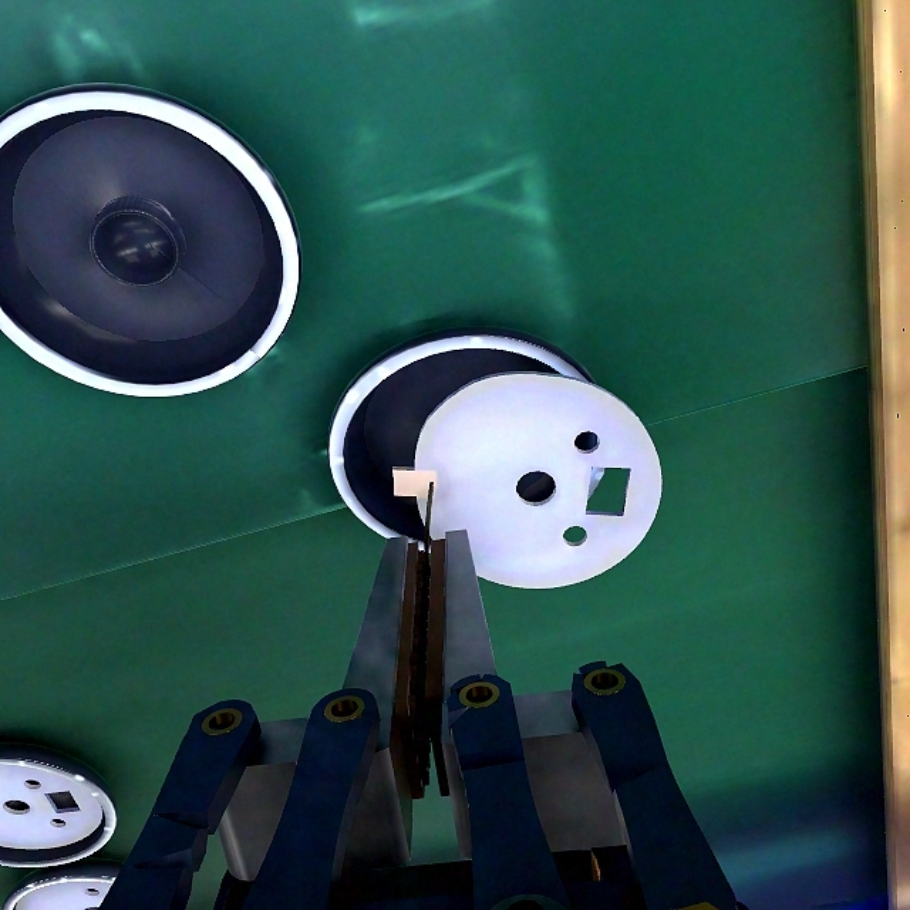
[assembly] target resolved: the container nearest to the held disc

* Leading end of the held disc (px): (526, 486)
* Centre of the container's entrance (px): (470, 455)
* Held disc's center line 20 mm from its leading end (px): (534, 535)
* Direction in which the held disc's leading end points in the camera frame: [-0.02, -0.47, 0.88]
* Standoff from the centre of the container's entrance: 0.0157 m
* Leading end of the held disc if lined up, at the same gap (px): (475, 498)
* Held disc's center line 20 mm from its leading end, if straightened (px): (537, 549)
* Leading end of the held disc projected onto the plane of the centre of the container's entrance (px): (518, 443)
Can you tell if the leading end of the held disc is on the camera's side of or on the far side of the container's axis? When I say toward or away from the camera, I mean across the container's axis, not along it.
Camera's side
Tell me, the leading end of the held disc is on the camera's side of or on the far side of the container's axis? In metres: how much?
0.0014 m to the camera's side
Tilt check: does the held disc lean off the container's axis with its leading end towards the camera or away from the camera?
Away
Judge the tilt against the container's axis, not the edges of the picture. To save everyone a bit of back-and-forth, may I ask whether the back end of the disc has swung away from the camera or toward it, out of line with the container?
Toward
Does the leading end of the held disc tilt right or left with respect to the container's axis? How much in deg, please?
1.0° right
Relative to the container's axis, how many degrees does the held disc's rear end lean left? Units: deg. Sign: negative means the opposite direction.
1.0
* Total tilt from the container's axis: 10.8°
